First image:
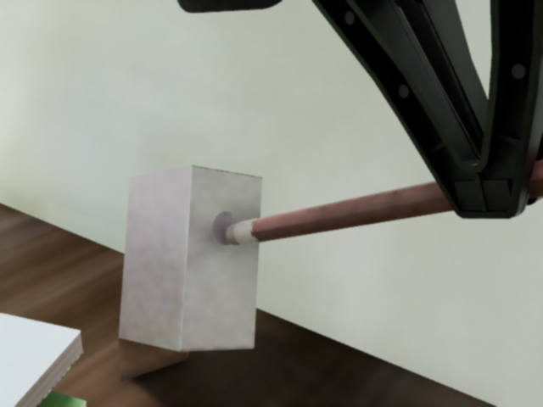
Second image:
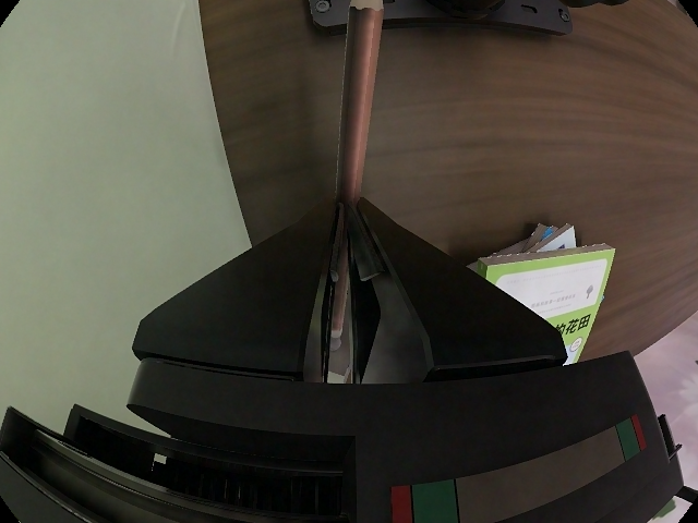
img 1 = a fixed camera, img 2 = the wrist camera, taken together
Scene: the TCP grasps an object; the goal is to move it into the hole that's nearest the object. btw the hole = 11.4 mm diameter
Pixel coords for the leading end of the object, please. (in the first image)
(232, 235)

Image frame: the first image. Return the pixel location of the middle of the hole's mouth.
(226, 228)

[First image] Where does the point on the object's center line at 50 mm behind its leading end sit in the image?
(338, 215)

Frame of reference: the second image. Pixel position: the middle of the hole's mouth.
(331, 342)

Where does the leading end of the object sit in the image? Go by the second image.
(335, 336)

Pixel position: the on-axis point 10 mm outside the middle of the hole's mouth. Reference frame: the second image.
(332, 335)

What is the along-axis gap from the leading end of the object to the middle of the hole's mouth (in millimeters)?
5.1 mm

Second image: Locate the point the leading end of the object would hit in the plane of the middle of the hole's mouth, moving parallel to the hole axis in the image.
(334, 339)

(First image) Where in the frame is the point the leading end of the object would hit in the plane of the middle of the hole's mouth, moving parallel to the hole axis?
(224, 235)

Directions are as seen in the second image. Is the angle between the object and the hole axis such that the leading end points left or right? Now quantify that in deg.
Right, 0.3 degrees

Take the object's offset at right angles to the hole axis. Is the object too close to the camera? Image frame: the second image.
No.

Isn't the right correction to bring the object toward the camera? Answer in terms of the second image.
Yes

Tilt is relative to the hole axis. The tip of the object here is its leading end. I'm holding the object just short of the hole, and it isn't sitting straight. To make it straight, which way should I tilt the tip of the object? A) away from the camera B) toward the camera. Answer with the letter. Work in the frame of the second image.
B

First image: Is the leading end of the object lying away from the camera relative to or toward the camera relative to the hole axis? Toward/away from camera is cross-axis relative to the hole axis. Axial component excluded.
Toward

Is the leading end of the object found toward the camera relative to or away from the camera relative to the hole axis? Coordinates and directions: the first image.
Toward
